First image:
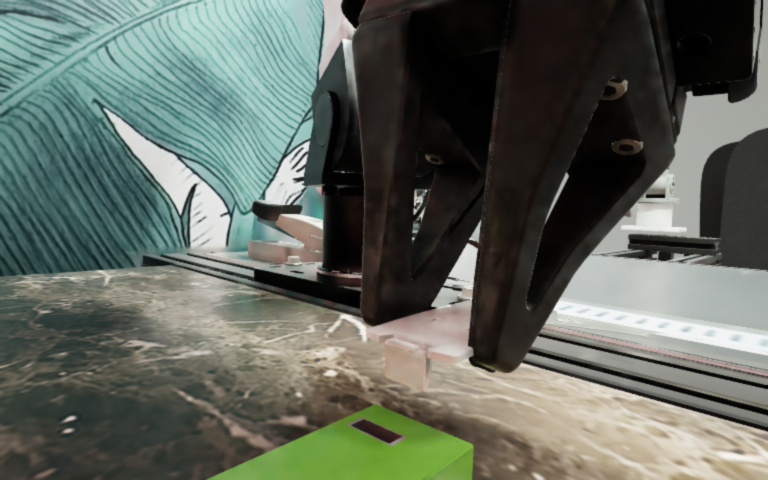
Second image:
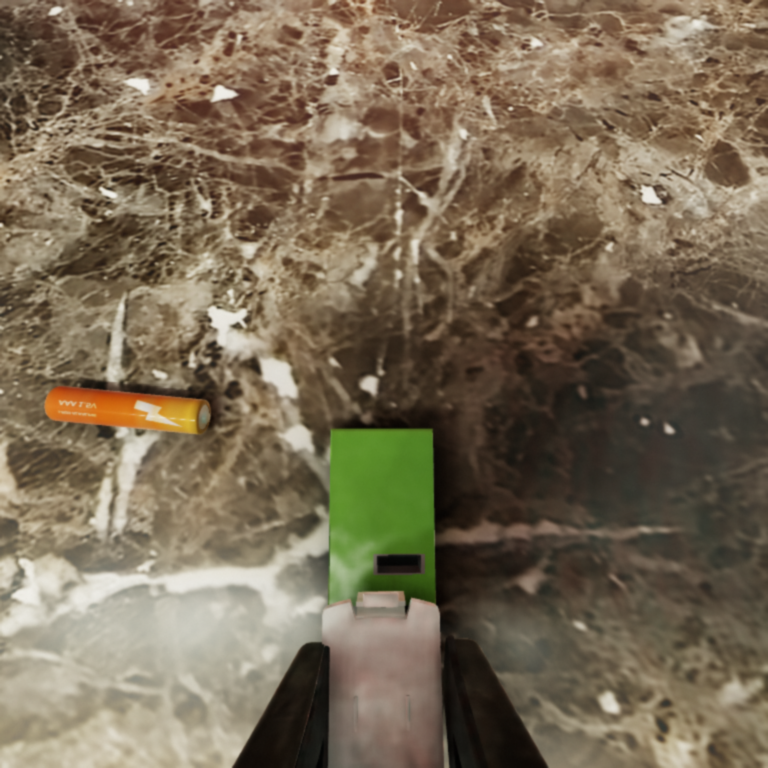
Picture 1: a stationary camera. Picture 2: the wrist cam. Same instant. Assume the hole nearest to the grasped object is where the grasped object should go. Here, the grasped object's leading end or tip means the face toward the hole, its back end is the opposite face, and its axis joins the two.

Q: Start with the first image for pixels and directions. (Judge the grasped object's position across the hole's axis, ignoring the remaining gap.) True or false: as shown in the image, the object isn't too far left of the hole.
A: True

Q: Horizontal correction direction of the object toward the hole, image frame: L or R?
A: L

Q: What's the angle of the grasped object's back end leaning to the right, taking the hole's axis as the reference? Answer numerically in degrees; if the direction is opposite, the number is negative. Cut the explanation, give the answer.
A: +0.6

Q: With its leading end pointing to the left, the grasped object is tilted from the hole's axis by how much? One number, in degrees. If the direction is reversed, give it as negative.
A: +0.6
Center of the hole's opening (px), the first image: (376, 430)
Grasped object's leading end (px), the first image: (405, 384)
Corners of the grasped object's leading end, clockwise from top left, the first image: (384, 378), (390, 376), (428, 390), (422, 392)
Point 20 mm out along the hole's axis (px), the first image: (379, 341)
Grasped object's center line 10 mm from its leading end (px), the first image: (408, 339)
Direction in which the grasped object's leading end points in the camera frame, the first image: [-0.05, 0.99, 0.09]
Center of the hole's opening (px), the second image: (399, 564)
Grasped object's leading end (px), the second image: (380, 594)
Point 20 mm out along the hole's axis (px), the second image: (405, 592)
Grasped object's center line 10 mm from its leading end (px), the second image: (380, 611)
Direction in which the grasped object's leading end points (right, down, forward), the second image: [-0.01, 0.14, 0.99]
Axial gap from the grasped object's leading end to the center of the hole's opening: 1.10 cm
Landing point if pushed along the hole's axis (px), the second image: (379, 578)
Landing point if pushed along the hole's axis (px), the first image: (403, 433)
